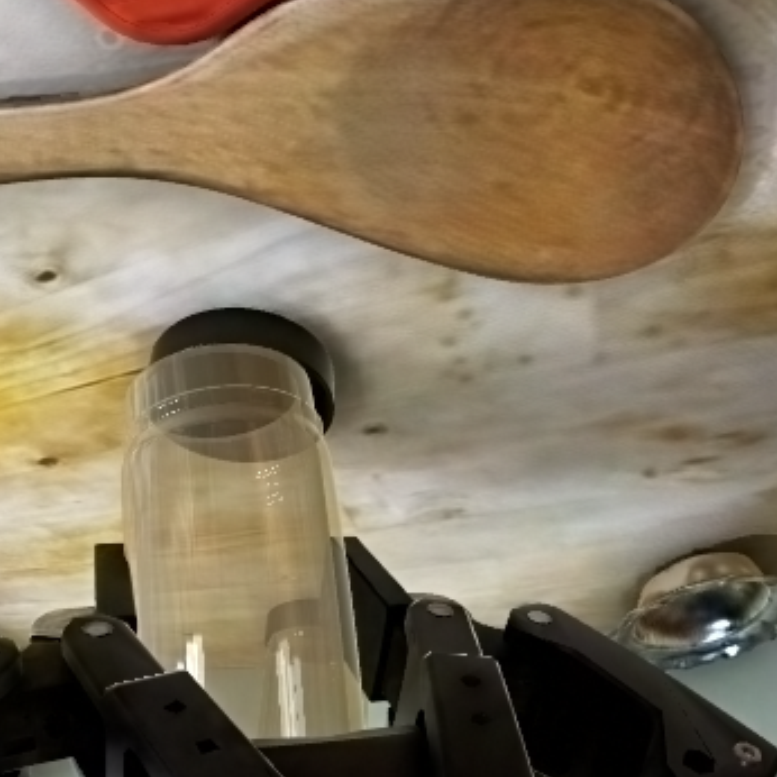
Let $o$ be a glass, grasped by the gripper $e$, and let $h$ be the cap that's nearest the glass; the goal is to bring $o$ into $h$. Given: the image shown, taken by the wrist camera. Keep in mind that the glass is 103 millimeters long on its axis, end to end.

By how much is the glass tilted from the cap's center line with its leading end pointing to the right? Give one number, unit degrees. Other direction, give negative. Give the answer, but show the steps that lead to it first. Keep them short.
Leading end at [218, 398]
50 mm back along its center line: [238, 601]
If it were straight, that would be at [194, 590]
The difference has a component of 44.8 px to the right
At about 4.79 px/mm, that's 44.8 / 4.79 = 9.4 mm
Its back end leans asin(9.4 / 50) = 11° that way, so its leading end points to the left
=> -11

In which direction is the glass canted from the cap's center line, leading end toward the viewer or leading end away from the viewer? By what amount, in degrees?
7° toward

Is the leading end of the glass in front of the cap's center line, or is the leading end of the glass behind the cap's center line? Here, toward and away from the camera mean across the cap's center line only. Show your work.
Leading end at [218, 398], cap at [238, 408]
Gap along the axis ≈ 6.1 mm
Pushed straight in, it lands at [220, 378]
Its miss has a component of 27.7 px toward the viewer
Scale that way ≈ 2.52 px/mm
Offset = 27.7 / 2.52 = 11.0 mm
=> in front
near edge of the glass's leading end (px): [224, 343]
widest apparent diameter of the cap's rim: 183 px
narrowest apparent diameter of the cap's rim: 113 px
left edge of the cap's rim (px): [146, 399]
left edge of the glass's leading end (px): [125, 404]
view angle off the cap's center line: 52°
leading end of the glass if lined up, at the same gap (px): [236, 427]
